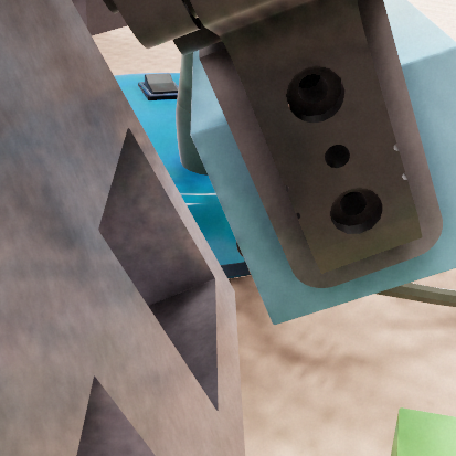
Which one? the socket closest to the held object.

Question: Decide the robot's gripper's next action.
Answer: Tilt the held object's tail end 4 degrees toward the top of the picture, pivoting on its leading end. Roll it 2 degrees clockwise, as seen from its tail end. Move the held object 8.1 mm toward the bottom of the picture and 1.4 mm away from the viewer. Then slide it straight in.
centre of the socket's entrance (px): (170, 259)
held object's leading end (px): (230, 181)
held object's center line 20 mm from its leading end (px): (348, 141)
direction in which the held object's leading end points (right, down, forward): [-0.95, 0.31, 0.06]
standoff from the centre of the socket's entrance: 14.7 mm
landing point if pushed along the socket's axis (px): (148, 215)
